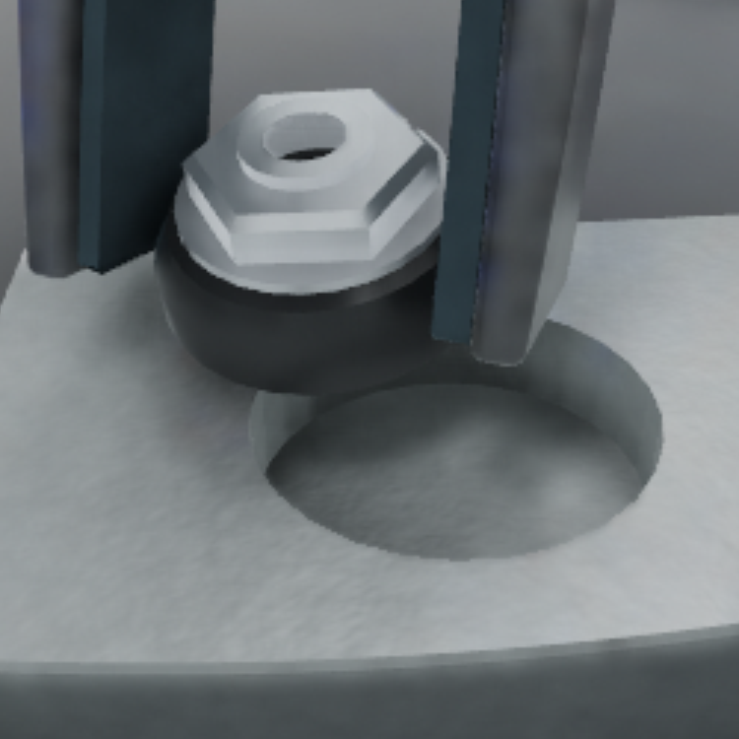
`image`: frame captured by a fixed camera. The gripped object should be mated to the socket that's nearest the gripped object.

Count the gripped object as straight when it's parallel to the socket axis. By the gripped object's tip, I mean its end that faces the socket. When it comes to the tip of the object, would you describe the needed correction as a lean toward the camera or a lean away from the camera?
Toward

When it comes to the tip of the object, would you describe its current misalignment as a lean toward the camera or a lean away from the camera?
Away

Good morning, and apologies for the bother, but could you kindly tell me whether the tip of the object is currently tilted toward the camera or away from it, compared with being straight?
Away

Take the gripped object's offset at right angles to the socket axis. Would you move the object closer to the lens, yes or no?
Yes

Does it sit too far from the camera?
Yes.

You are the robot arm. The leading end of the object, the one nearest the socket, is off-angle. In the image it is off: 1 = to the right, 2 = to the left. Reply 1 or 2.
1

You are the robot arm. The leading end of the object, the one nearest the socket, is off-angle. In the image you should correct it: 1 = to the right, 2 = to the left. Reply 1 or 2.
2

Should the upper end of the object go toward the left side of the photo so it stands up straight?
No

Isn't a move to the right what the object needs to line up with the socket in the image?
Yes

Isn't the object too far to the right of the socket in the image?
No

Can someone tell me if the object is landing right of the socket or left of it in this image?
It's landing left of it.
